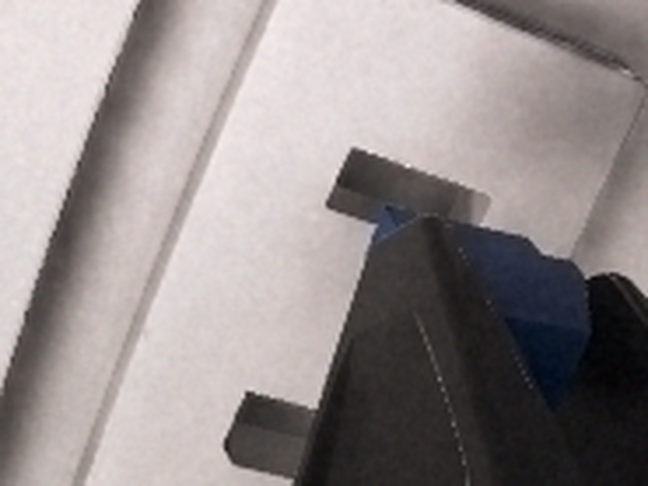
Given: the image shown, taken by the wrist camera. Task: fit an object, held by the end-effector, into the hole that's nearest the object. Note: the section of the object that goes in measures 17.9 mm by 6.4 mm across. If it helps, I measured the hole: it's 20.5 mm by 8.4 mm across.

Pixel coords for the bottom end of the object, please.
[448, 246]
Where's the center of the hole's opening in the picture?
[411, 202]
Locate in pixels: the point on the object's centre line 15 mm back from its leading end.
[490, 310]
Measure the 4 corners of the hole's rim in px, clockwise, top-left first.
[351, 146], [495, 196], [468, 254], [324, 207]
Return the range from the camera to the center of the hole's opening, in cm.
14.3 cm
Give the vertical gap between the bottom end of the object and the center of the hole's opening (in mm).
18.1
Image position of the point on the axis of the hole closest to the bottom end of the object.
[452, 259]
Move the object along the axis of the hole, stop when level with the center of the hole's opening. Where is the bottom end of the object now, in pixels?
[407, 190]
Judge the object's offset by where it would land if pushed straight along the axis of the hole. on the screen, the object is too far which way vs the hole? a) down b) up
b
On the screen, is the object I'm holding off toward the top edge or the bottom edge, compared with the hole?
top
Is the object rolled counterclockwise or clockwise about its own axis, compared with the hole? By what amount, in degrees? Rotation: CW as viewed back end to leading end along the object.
5 degrees counterclockwise
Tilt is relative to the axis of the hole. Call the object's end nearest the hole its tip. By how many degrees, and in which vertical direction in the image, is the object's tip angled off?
2° up
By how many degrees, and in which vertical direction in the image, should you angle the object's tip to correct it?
2° down
